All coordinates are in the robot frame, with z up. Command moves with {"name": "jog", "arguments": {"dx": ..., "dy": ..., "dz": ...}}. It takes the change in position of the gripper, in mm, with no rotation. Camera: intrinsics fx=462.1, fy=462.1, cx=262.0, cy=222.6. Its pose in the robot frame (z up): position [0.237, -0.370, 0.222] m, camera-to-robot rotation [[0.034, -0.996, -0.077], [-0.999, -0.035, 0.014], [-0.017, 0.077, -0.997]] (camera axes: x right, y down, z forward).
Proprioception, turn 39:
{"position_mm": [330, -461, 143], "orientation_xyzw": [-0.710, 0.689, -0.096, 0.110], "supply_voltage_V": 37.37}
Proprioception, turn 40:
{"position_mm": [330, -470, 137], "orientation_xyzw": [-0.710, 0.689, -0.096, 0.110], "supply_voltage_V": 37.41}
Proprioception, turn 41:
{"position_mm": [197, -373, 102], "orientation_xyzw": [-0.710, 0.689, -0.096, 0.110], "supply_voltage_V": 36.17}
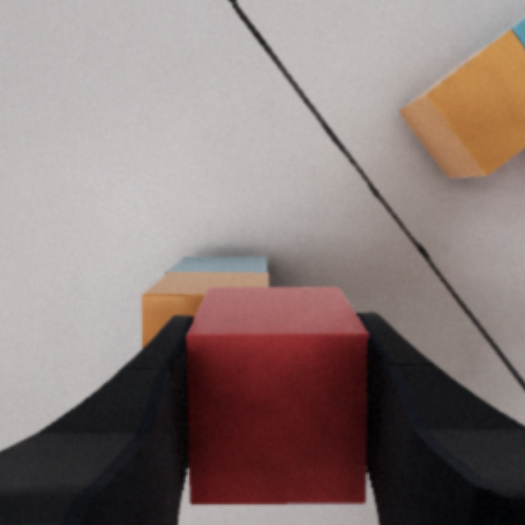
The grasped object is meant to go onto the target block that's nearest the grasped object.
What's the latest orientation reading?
[-0.710, 0.689, -0.096, 0.110]
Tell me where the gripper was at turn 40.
[330, -470, 137]
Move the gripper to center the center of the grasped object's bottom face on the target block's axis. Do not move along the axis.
{"name": "jog", "arguments": {"dx": -4, "dy": 22, "dz": 0}}
